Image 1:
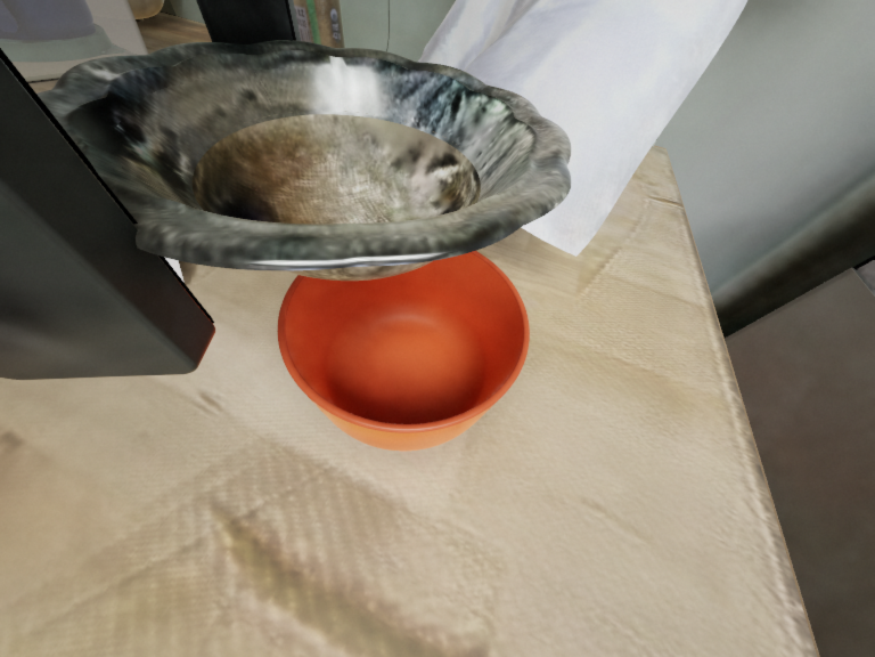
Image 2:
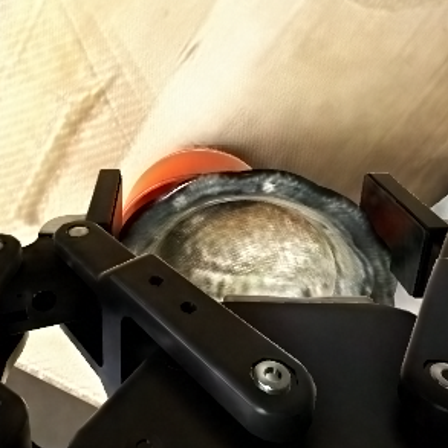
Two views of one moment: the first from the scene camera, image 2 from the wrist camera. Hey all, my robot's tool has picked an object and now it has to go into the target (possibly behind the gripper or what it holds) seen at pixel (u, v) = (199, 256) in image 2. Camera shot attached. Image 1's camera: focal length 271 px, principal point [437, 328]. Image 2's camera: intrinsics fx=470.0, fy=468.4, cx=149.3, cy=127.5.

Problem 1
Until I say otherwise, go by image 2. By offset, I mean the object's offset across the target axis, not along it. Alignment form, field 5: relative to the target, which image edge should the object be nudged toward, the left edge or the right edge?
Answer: Left edge
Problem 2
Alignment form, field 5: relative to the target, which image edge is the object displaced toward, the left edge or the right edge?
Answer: Right edge
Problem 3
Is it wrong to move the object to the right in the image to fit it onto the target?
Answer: Yes
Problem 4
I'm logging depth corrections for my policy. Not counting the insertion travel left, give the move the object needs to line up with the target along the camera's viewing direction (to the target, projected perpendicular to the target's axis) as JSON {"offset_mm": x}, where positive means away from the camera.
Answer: {"offset_mm": 12.0}
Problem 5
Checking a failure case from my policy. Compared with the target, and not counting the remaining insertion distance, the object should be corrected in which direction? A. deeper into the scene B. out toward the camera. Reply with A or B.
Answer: A
